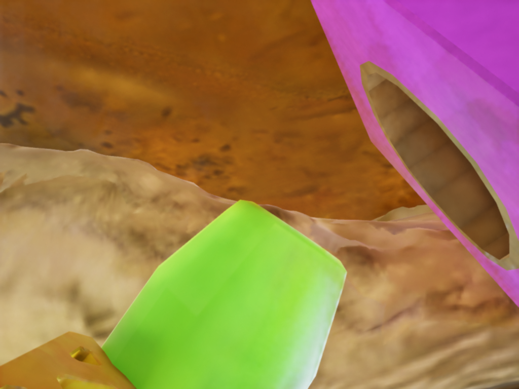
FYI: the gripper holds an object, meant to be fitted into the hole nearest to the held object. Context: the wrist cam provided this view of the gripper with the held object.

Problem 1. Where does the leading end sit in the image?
(296, 231)
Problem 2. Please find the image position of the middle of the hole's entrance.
(432, 167)
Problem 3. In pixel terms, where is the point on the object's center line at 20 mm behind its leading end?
(236, 320)
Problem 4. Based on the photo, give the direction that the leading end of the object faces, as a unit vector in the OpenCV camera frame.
[0.56, -0.83, 0.04]
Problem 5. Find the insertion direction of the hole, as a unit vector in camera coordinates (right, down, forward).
[0.81, -0.57, -0.10]
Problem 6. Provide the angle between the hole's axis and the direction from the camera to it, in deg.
78 degrees
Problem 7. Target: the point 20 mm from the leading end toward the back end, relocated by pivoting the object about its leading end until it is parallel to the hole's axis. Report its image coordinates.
(210, 290)
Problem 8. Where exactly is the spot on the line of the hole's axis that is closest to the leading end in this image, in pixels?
(309, 251)
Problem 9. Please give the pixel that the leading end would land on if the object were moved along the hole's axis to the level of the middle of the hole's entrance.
(415, 148)
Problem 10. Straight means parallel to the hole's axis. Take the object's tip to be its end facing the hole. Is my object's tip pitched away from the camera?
Yes.
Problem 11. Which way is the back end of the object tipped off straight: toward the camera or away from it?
The back end is tipped toward the camera.
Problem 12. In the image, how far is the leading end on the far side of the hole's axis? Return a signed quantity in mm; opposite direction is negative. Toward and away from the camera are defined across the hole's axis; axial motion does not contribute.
+2.1
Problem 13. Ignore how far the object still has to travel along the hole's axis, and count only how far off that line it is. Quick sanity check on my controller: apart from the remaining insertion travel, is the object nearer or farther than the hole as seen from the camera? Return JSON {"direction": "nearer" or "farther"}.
{"direction": "farther"}
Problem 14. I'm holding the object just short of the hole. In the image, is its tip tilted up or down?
Up
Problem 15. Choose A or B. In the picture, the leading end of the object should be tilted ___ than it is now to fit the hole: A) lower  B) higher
A
